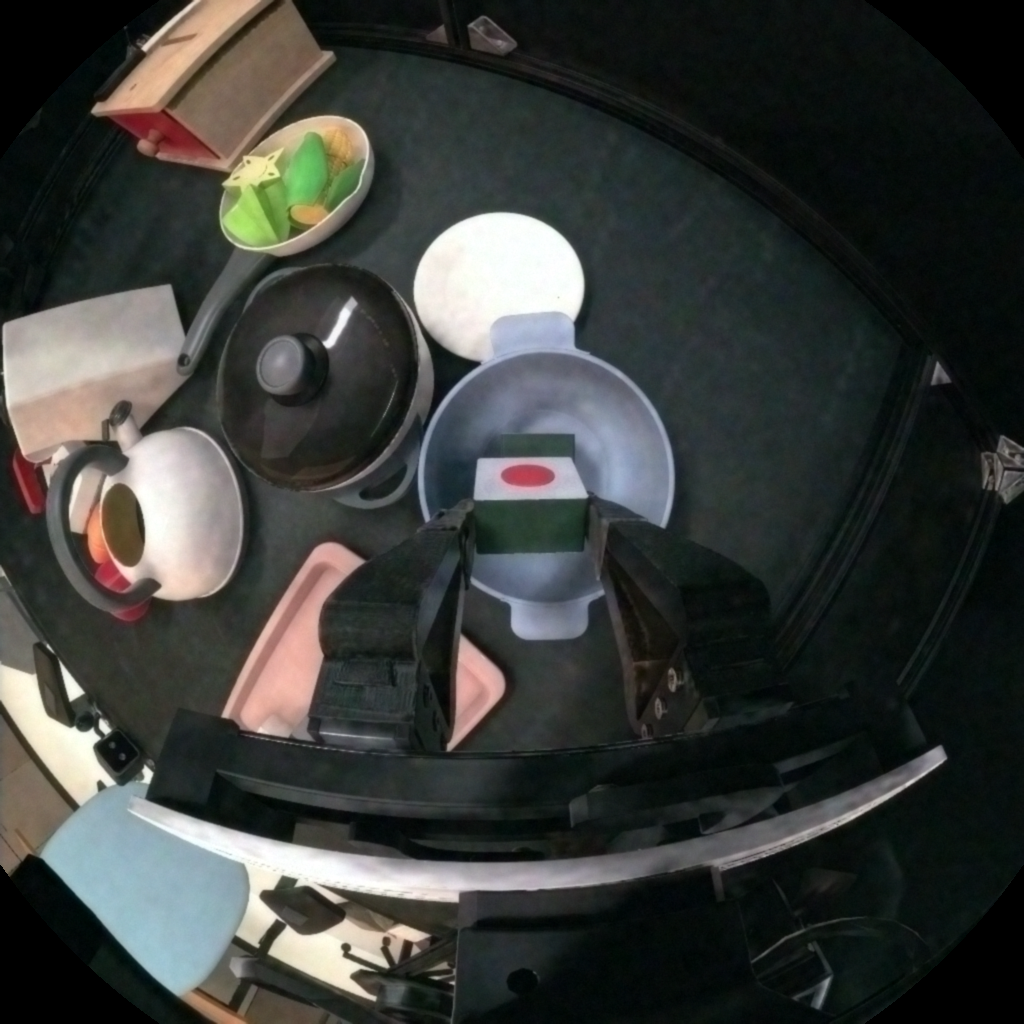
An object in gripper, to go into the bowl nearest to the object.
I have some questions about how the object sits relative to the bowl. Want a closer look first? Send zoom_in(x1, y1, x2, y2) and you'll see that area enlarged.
zoom_in(350, 250, 810, 710)
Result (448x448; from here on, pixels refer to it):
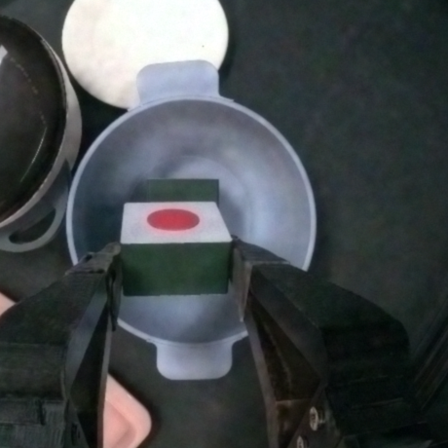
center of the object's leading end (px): (169, 225)
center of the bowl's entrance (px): (193, 223)
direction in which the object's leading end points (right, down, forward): [-0.03, -0.47, 0.88]
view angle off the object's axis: 24 deg
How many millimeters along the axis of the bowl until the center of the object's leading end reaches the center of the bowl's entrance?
Hard to tell when looking along the axis: roughly 7 to 27 mm. A side view would help.
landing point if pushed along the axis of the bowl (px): (170, 222)
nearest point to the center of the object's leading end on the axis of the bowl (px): (196, 225)
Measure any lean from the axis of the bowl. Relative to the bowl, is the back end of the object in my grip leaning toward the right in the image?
Yes
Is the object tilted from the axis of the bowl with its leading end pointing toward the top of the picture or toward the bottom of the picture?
up
